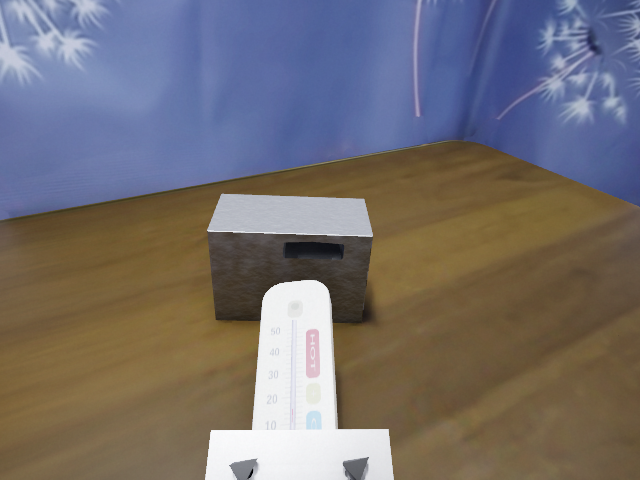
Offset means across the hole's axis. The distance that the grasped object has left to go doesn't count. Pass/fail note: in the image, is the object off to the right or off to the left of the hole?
Off to the left

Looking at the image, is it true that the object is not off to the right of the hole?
Yes

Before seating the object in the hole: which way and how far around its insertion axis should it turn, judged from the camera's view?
clockwise 11°

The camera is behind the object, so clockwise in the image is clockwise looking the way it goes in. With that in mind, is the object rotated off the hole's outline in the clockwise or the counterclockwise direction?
It's rotated off in the counterclockwise direction.

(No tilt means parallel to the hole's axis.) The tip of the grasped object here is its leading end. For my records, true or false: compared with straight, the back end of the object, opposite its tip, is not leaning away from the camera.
False

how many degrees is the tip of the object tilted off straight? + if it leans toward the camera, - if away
+14°

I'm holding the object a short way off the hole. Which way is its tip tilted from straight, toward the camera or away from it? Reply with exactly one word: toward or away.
toward

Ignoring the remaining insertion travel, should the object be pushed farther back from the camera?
No.

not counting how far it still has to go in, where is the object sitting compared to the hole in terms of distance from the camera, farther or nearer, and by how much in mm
farther, 1.6 mm

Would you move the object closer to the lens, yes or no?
Yes
